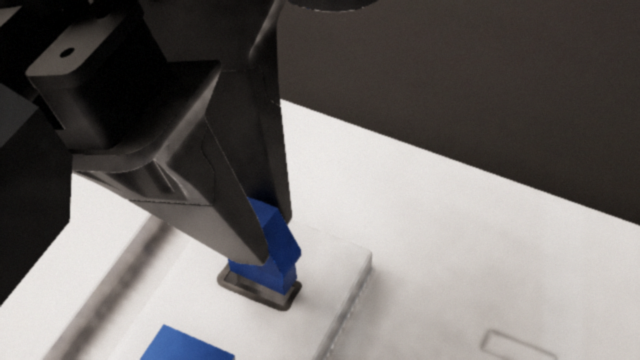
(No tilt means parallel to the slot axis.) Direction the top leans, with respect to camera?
Away from the camera.
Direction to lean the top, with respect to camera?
Toward the camera.
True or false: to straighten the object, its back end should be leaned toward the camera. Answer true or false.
true
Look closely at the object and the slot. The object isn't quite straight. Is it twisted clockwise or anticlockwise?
clockwise
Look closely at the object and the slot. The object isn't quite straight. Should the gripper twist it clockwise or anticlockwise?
anticlockwise
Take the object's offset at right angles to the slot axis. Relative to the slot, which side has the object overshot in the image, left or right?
Right
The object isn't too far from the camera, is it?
Yes, it is.
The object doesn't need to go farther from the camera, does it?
No, it doesn't.
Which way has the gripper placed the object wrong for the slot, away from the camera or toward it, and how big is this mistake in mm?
Away from the camera, 1.4 mm.
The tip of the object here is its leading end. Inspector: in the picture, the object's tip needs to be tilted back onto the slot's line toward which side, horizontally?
Left
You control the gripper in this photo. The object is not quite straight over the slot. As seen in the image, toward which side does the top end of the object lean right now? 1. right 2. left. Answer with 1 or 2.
2
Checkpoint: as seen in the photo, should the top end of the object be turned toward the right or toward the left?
right
